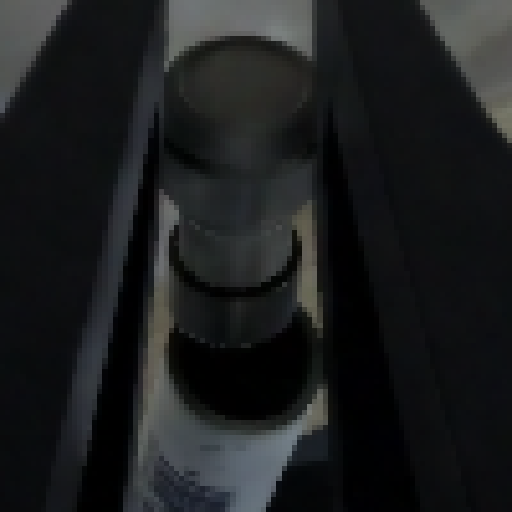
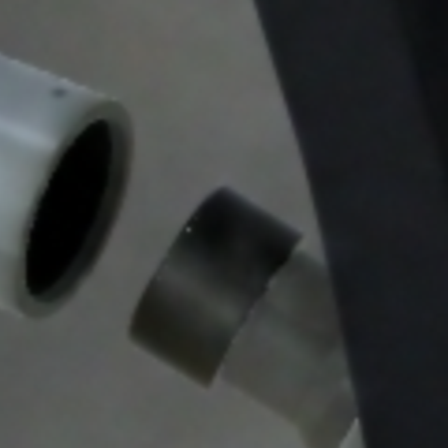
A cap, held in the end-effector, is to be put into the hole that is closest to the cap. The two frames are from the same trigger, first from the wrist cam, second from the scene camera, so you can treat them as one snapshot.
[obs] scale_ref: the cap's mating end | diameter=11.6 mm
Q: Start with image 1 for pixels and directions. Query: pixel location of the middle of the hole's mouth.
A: x=246, y=353

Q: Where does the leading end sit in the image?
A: x=231, y=298

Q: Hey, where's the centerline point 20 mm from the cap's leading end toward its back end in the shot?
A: x=241, y=123

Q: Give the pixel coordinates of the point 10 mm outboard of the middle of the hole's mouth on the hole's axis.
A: x=266, y=301

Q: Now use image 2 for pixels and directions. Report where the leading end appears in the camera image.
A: x=173, y=261

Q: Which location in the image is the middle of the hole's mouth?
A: x=76, y=210

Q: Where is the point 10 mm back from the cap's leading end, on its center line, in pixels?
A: x=310, y=345

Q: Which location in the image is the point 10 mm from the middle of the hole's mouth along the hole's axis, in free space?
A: x=218, y=267

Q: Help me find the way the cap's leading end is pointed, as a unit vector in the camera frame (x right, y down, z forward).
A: [-0.85, -0.51, 0.09]

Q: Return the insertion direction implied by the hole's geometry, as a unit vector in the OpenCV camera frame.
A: [-0.90, -0.32, 0.31]

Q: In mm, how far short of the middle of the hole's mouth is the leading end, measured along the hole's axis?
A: 6 mm

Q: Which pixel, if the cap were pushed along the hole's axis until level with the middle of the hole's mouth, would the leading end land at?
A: x=89, y=227

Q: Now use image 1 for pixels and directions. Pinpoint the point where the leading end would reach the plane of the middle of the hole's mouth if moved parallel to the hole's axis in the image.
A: x=221, y=329

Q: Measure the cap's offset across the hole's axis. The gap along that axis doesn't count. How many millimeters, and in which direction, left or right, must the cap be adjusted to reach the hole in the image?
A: 3 mm, right

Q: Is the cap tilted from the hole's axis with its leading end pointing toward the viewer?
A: Yes

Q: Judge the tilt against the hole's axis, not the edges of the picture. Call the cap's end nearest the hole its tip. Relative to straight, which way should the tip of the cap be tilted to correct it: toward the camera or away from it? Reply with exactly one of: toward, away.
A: away

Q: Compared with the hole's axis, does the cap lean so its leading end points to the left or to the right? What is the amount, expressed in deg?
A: Right, 11°

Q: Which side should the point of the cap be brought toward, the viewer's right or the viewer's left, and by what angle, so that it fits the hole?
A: The viewer's left, 11°

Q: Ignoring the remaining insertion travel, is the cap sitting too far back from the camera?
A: Yes.

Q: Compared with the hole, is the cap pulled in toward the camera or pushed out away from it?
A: Pushed out

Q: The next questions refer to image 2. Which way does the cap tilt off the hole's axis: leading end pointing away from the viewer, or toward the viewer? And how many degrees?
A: Toward, 14°

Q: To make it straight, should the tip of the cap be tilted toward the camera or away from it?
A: The tip should be tilted 14° away from the camera.

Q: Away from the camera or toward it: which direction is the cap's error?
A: Away from the camera.

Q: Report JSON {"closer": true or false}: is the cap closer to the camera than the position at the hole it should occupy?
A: {"closer": false}
